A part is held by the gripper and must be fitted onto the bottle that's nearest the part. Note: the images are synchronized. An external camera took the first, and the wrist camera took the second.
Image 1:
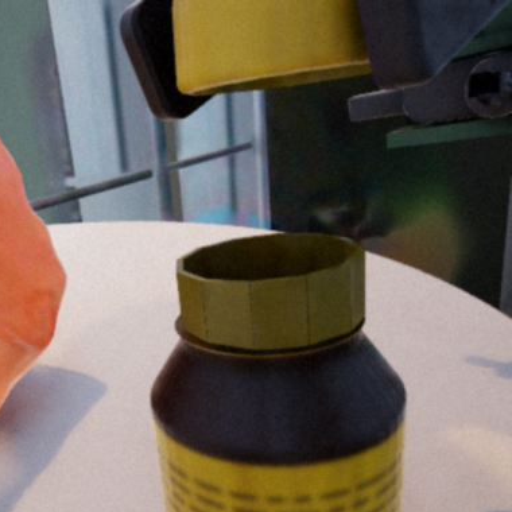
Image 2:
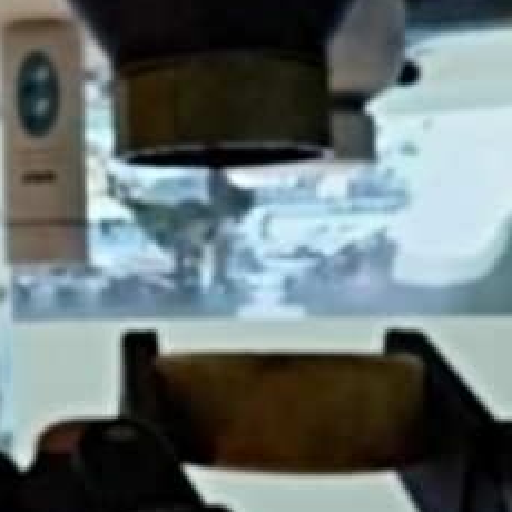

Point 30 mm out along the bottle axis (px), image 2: (229, 343)
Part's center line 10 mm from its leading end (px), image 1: (299, 16)
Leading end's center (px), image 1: (300, 80)
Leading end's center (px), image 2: (282, 352)
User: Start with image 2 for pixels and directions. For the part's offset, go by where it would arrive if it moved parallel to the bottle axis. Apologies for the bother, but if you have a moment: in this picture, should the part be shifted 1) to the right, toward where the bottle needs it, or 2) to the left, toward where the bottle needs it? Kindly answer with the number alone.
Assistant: 2
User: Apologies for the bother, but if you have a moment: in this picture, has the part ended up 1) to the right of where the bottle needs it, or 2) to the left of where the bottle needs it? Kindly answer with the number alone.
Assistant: 1
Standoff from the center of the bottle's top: 31.4 mm
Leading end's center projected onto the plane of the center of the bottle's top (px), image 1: (305, 256)
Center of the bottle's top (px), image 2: (221, 160)
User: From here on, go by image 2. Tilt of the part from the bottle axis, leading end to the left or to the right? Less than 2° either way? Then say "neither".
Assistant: neither
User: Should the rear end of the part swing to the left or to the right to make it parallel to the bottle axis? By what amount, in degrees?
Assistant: Right, 1°
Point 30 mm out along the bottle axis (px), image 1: (256, 95)
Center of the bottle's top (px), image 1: (264, 254)
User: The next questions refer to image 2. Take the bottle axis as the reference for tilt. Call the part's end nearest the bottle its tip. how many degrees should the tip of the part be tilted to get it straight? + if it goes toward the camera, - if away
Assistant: +4°
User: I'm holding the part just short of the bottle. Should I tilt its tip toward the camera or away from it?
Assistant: Toward the camera.
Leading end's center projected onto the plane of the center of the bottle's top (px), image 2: (273, 157)
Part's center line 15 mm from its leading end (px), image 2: (284, 448)
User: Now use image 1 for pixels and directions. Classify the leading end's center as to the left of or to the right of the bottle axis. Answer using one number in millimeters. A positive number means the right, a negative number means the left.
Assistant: 7.6
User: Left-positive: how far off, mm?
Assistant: -7.6 mm
